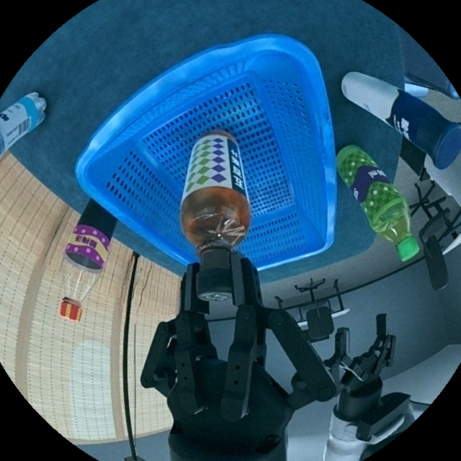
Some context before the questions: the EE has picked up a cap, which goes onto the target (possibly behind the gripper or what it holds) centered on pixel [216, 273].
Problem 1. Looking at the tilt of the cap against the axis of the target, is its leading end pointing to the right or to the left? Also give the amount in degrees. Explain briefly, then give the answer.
Leading end at (217, 275)
10 mm back along its center line: (217, 288)
If it were straight, that would be at (217, 288)
The difference has a component of 0.0 px to the right
At about 1.43 px/mm, that's 0.0 / 1.43 = 0.0 mm
Its back end leans asin(0.0 / 10) = 0° that way
Answer: 0°
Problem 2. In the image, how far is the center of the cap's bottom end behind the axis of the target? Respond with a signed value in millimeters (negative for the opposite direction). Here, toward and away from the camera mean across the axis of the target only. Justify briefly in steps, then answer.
Leading end at (217, 275), target at (216, 273)
Gap along the axis ≈ 3.0 mm
Pushed straight on, it lands at (217, 271)
Its miss has a component of 1.8 px toward the viewer
Scale that way ≈ 0.53 px/mm
Offset = 1.8 / 0.53 = 3.4 mm
Answer: -3.4
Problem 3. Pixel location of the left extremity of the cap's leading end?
(196, 275)
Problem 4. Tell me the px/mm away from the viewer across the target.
0.5
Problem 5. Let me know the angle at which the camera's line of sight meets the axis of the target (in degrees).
67°
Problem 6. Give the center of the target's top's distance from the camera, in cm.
13.7 cm
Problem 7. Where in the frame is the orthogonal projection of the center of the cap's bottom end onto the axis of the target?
(216, 277)
